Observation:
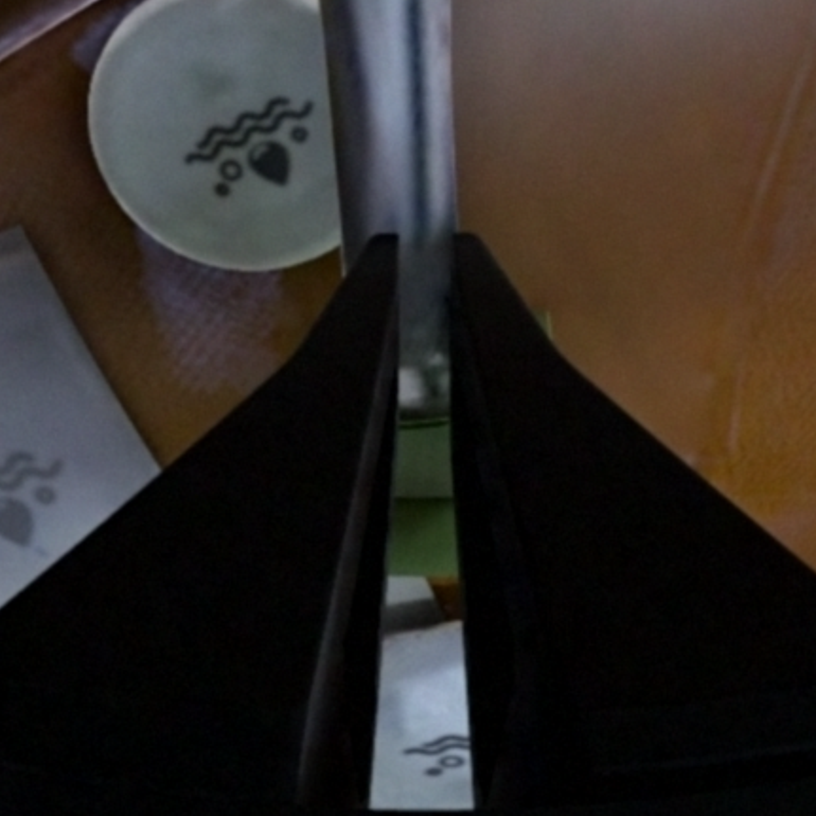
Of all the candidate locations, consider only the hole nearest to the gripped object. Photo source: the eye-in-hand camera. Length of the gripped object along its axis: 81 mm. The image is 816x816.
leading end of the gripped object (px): (413, 426)
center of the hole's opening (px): (409, 417)
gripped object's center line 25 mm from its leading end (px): (402, 262)

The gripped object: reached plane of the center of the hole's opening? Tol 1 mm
yes
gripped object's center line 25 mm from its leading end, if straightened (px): (403, 263)
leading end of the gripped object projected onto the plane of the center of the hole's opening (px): (413, 427)

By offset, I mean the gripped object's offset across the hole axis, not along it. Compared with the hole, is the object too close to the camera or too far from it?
Too close
